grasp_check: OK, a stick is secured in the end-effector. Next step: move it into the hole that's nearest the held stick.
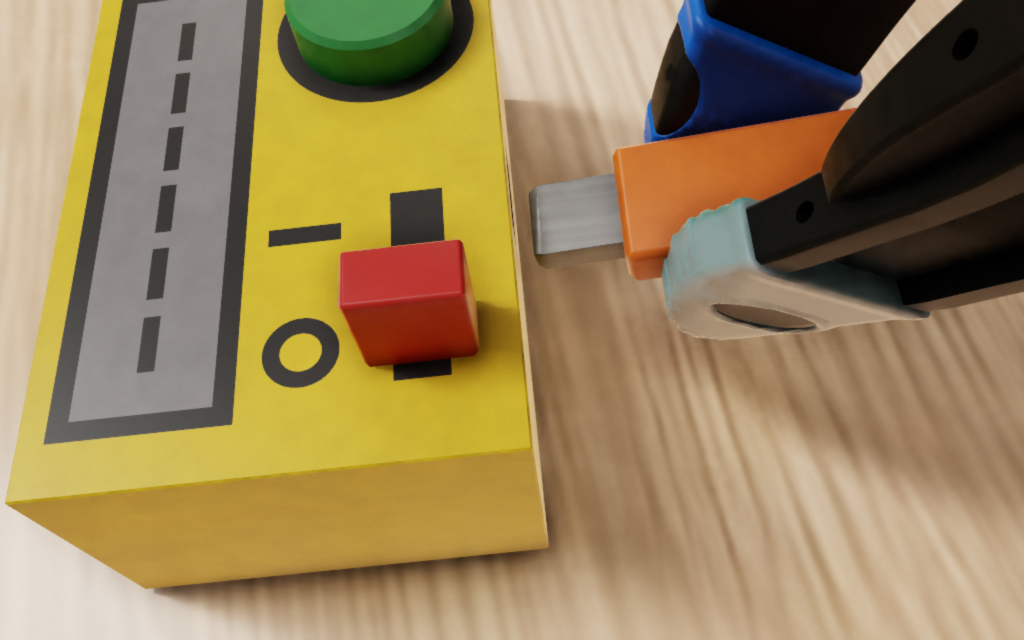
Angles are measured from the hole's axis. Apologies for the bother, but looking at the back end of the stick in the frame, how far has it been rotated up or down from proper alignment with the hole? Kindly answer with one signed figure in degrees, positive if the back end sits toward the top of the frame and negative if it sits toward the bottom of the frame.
+3°
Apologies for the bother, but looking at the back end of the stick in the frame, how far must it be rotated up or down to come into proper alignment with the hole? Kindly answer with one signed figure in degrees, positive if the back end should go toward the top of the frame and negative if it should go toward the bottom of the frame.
-3°
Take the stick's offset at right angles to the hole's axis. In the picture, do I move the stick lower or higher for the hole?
Move it higher in the picture.
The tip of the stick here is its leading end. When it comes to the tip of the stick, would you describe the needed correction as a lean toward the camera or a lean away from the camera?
Toward
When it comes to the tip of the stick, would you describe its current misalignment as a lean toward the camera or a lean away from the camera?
Away
